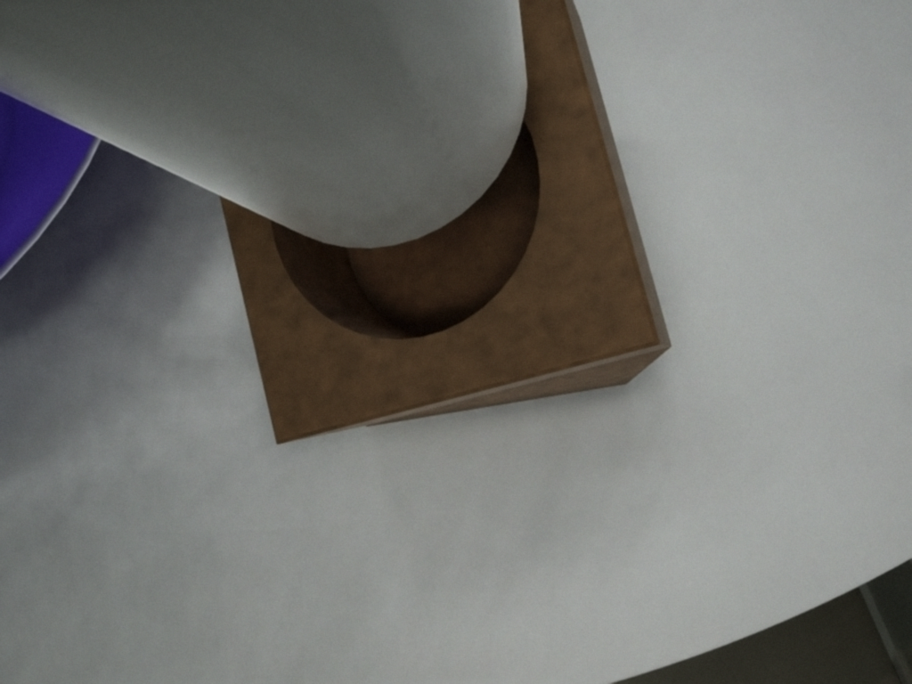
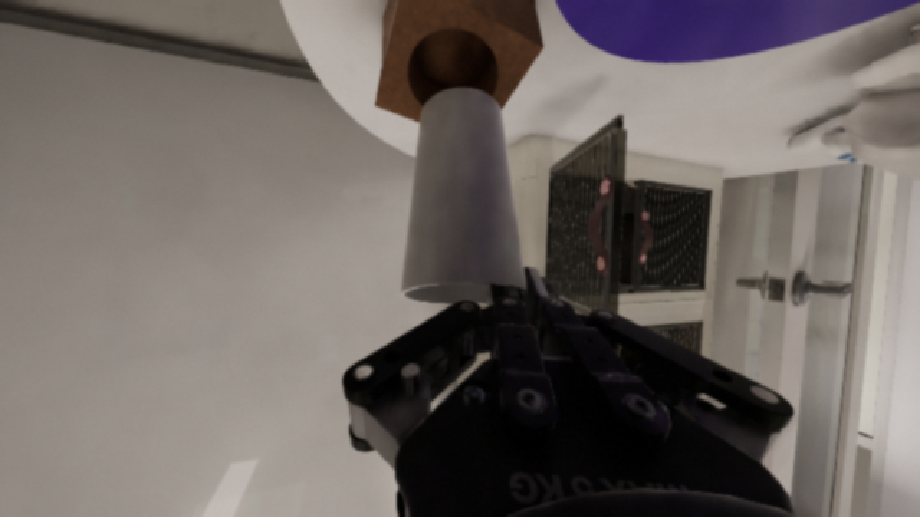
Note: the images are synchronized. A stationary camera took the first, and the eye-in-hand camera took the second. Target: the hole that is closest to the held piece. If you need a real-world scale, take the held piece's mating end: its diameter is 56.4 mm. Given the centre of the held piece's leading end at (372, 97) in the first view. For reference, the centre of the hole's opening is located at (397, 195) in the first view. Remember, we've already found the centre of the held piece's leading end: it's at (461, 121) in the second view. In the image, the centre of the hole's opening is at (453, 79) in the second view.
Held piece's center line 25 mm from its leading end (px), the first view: (318, 21)
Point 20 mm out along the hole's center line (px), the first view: (355, 173)
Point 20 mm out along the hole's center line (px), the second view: (452, 100)
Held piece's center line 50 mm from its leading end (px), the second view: (462, 191)
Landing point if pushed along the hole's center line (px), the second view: (461, 95)
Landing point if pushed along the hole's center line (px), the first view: (422, 135)
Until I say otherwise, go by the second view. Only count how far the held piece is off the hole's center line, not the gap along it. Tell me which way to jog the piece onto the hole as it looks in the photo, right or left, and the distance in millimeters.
Left, 5.6 millimeters
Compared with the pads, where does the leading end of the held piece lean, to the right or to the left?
Left
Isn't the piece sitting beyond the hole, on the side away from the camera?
Yes
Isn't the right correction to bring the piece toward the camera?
Yes
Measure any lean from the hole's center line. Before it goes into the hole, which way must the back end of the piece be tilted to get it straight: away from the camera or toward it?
The back end must be tilted 9° toward the camera.
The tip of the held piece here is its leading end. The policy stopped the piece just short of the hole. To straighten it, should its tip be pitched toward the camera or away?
Its tip should be pitched away from the camera.
